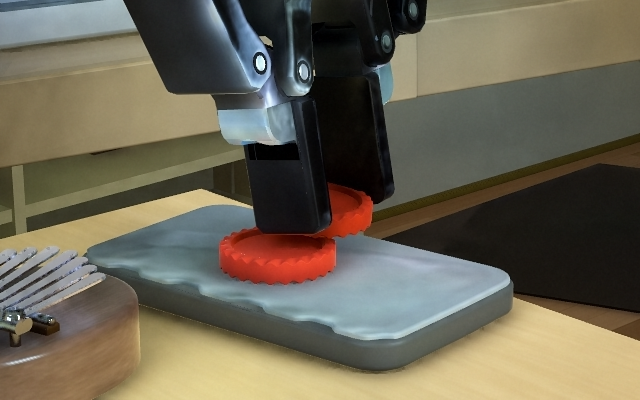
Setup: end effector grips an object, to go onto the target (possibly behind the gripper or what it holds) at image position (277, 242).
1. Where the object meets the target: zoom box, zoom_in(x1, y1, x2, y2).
zoom_in(160, 70, 490, 400)
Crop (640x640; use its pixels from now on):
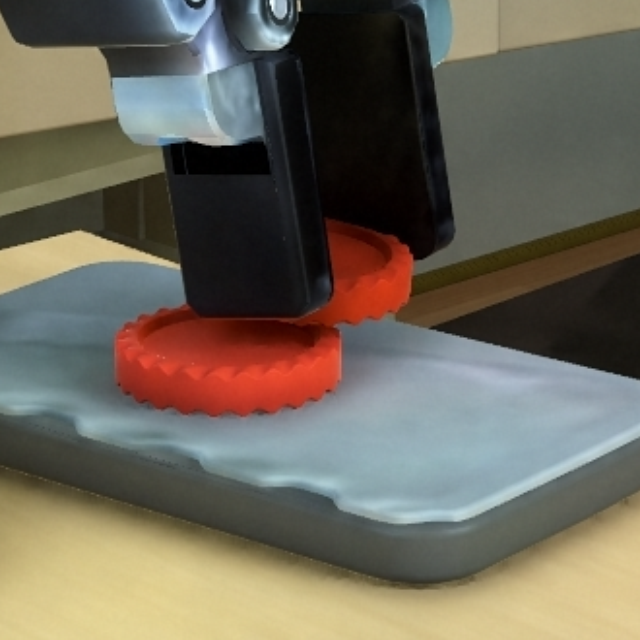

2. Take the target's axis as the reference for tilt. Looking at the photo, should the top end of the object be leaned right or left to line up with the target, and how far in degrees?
Left, 4°

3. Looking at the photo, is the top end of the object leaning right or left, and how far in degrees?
Right, 4°

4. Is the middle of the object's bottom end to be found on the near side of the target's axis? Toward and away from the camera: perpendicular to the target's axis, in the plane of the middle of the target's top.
No

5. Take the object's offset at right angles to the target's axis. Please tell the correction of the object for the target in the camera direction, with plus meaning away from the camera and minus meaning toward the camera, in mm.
-13 mm

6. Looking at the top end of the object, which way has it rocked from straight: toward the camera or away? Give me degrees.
Toward the camera, 2°

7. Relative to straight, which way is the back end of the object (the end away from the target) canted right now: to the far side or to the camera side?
Camera side

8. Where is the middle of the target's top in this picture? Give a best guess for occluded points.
(228, 334)

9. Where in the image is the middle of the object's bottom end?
(299, 288)

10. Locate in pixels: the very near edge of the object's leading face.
(301, 328)

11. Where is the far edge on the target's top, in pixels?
(229, 298)

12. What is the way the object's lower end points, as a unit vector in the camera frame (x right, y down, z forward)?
[-0.07, 0.94, 0.33]

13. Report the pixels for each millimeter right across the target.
7.1

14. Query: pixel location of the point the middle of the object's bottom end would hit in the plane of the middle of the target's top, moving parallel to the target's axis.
(299, 303)

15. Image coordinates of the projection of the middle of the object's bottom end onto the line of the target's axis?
(227, 319)
